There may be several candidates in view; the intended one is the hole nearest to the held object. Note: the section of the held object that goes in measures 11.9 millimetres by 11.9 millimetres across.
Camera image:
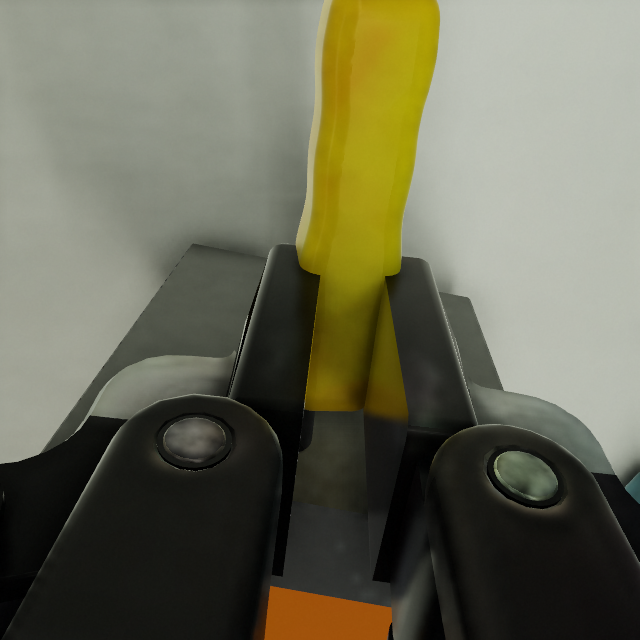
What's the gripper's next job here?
Swing the held object's rear end 4 deg to the right, pivoting on its leading end. Twist it 10 deg clockwise, as seen from its rear end. Shift the held object 9.1 mm to the left. Then push it straight in.

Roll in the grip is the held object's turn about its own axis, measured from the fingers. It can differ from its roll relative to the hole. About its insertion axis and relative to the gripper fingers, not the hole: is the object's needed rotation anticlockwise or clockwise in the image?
clockwise

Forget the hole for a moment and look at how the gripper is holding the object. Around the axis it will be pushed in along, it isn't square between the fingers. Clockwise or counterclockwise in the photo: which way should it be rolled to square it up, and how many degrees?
clockwise, 9 degrees

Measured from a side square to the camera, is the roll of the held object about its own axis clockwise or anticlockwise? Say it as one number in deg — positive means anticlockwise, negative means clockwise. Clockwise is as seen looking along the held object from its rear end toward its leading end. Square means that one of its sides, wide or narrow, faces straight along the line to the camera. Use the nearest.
12
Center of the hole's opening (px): (262, 412)
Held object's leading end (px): (327, 394)
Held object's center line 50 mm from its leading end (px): (379, 18)
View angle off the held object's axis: 55 deg
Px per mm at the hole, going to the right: 6.6
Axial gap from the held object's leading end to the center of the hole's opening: 5.0 mm
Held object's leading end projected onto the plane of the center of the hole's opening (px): (321, 421)
